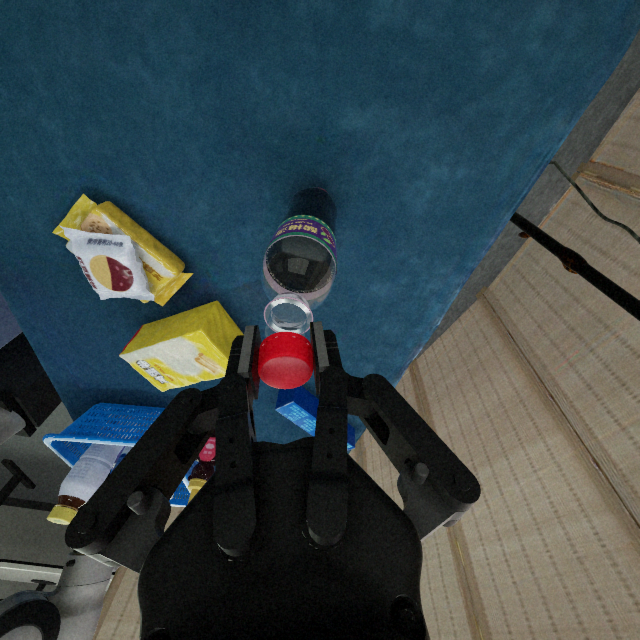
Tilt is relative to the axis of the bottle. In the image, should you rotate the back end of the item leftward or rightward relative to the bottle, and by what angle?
Leftward, 8°
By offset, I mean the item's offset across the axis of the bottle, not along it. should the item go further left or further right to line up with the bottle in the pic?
further left
